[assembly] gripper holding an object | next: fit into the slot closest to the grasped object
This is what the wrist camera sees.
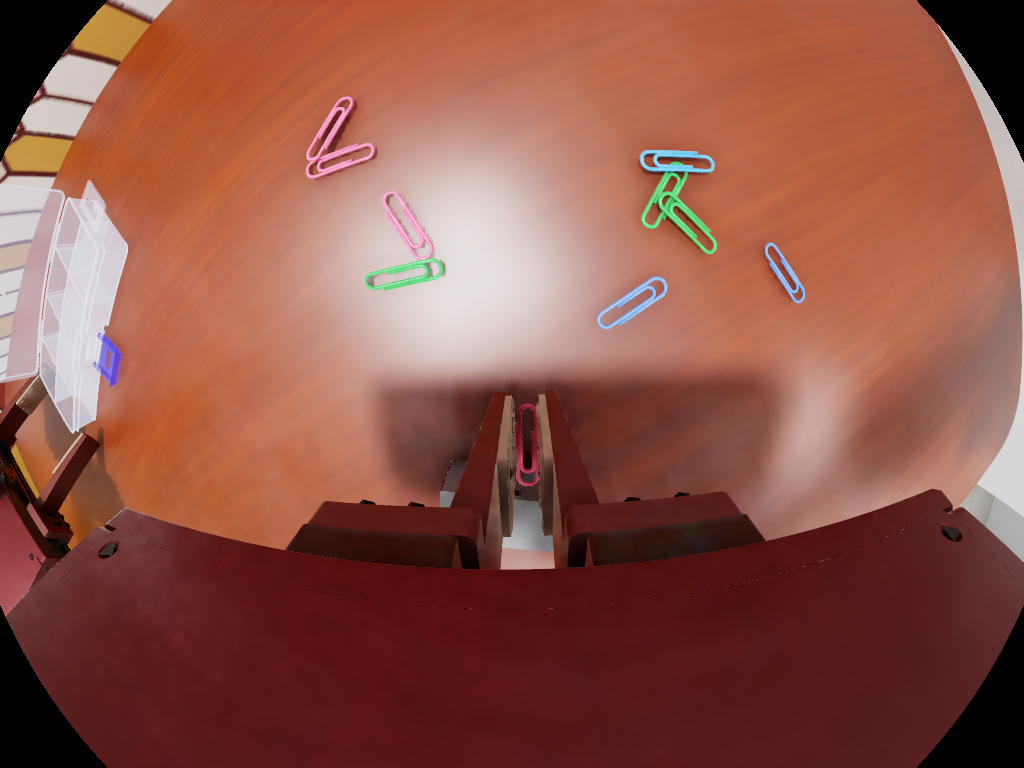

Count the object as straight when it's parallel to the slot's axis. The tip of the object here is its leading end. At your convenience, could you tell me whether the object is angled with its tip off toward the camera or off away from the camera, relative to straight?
Toward
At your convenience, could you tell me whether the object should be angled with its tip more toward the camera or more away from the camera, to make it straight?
Away
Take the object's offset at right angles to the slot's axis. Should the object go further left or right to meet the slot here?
left
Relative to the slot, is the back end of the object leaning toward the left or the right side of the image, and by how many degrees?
Toward the left side, 9 degrees
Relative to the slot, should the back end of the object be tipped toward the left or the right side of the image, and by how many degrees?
Toward the right side, 9 degrees
